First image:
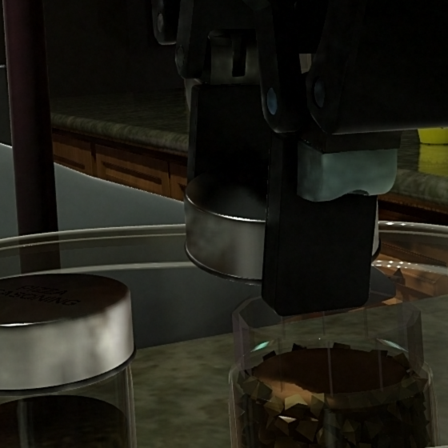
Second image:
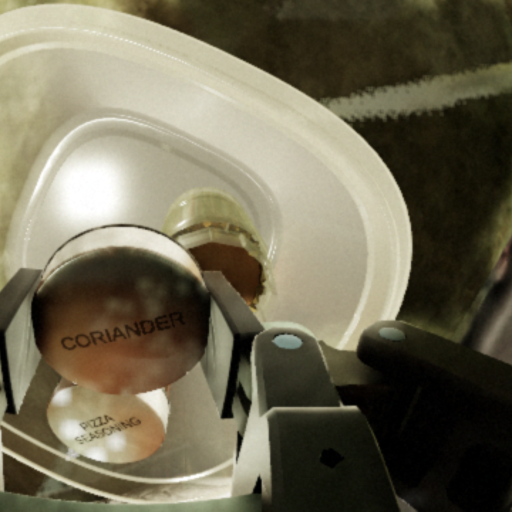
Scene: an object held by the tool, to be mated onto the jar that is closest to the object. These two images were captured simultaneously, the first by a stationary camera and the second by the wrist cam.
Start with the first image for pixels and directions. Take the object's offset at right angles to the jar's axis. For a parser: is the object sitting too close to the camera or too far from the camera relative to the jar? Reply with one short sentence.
It is too far from the camera.

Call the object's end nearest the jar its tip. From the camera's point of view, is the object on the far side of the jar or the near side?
The far side

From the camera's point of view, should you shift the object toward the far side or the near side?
The near side

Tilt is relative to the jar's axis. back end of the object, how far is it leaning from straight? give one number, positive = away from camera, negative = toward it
-11°

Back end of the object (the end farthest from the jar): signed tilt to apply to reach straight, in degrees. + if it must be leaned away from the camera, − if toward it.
11°

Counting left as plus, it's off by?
8.2 mm
